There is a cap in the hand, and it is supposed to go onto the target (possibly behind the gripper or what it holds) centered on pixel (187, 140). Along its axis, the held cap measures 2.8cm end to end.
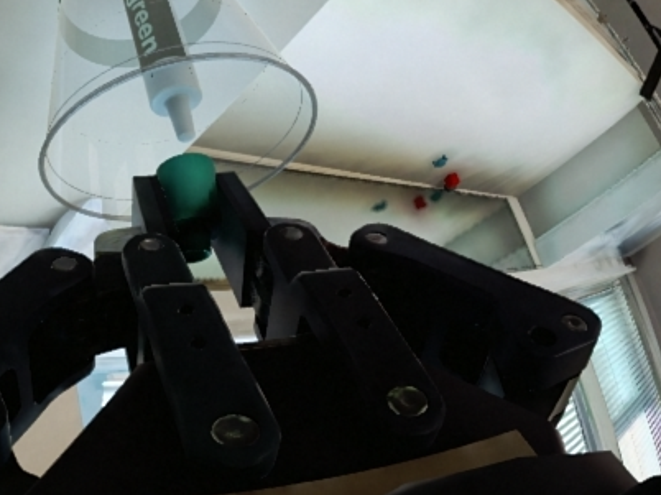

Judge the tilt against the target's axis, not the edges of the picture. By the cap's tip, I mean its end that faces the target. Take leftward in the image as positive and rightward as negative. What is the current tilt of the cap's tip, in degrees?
-8°
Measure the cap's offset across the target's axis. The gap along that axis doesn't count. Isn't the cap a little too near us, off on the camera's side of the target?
Yes
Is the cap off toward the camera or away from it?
toward
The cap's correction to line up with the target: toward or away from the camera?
Away
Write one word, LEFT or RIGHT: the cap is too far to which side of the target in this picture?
LEFT
